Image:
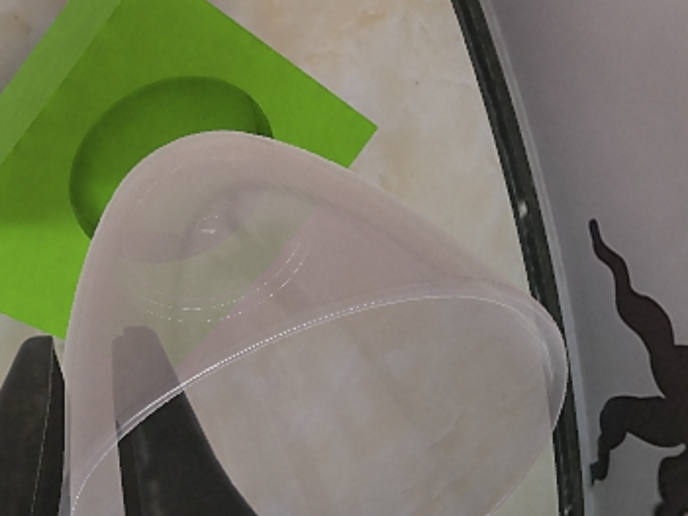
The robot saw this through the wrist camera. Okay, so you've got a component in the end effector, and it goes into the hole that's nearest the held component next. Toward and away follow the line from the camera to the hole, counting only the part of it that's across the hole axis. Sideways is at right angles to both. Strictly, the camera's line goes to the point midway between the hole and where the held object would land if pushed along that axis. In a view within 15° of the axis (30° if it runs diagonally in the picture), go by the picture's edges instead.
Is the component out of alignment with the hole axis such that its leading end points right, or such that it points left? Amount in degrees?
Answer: right, 5°
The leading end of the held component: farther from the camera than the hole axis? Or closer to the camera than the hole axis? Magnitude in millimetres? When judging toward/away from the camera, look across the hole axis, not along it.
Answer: closer, 4.7 mm
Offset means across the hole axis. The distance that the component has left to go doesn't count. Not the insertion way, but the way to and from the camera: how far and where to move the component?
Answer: 4.7 mm farther from the camera
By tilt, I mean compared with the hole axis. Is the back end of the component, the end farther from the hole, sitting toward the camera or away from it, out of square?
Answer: Toward the camera
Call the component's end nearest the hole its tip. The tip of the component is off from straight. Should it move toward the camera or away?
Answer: toward
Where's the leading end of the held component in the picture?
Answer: (209, 227)
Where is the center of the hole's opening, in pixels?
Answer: (176, 176)
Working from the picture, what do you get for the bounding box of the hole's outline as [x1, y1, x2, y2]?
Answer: [70, 75, 274, 263]
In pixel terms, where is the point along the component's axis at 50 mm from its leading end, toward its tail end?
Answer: (273, 369)
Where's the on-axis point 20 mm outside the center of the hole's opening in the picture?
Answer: (201, 215)
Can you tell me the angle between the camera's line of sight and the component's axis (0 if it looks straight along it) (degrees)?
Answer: 33°
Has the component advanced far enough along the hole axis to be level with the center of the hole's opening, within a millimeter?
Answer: no
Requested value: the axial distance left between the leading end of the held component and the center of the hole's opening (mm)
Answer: 31.0 mm
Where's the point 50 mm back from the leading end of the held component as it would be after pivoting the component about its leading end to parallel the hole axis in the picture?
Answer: (307, 376)
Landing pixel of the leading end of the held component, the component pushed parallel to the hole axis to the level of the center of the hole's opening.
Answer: (168, 164)
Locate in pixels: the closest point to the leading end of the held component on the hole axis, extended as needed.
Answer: (217, 239)
